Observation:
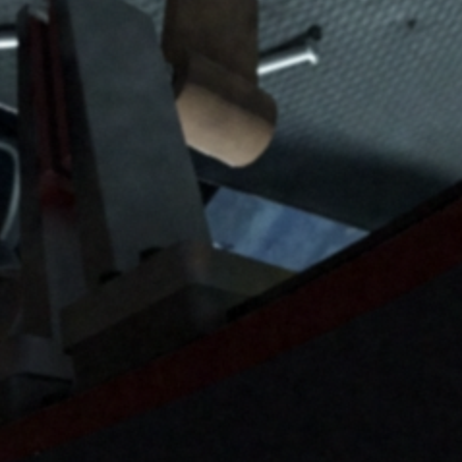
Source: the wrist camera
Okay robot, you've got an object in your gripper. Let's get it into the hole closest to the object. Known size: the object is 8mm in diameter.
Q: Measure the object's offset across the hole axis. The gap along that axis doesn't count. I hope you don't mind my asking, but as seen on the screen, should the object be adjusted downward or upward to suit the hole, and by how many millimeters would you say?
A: Downward, 1 mm
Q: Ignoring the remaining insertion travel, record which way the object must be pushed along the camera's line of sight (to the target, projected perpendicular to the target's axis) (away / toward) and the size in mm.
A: Away, 2 mm
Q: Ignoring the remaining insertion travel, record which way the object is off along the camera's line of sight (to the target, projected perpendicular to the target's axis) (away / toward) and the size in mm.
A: Toward, 2 mm
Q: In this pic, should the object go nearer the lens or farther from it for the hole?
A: Farther
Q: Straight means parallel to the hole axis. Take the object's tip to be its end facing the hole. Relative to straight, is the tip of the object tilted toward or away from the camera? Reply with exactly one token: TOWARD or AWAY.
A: AWAY
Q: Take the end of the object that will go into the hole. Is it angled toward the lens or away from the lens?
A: Away from the lens
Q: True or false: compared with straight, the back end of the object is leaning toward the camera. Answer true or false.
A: true
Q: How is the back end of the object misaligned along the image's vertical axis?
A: Tilted up
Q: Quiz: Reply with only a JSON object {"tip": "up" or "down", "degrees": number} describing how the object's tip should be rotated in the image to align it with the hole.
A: {"tip": "up", "degrees": 3}
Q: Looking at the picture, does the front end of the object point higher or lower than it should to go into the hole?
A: lower
